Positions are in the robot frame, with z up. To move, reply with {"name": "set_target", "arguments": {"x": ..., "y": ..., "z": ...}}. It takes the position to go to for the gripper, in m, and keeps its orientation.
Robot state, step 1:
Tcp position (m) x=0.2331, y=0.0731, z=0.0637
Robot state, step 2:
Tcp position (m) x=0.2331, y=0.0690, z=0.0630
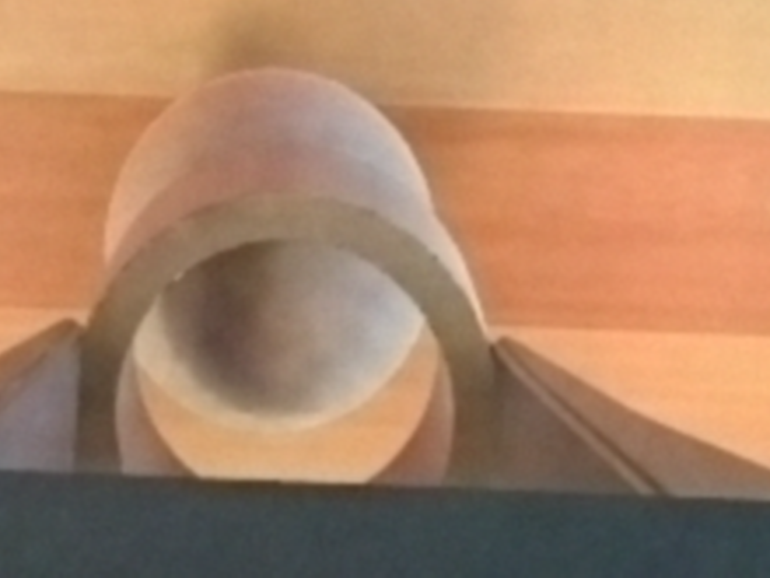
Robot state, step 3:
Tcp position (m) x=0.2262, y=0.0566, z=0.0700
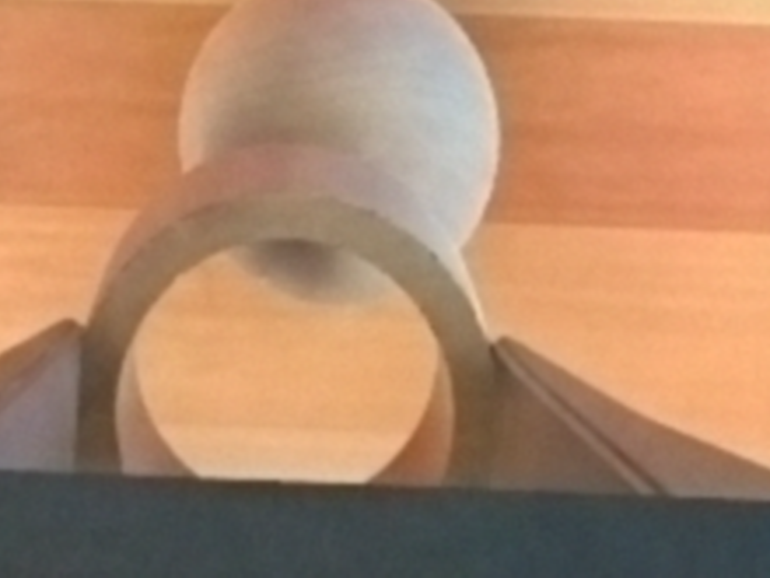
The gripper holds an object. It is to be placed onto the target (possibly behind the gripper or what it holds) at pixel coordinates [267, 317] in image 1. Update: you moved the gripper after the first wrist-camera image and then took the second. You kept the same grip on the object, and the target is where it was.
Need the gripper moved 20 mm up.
{"name": "set_target", "arguments": {"x": 0.2262, "y": 0.0566, "z": 0.0900}}
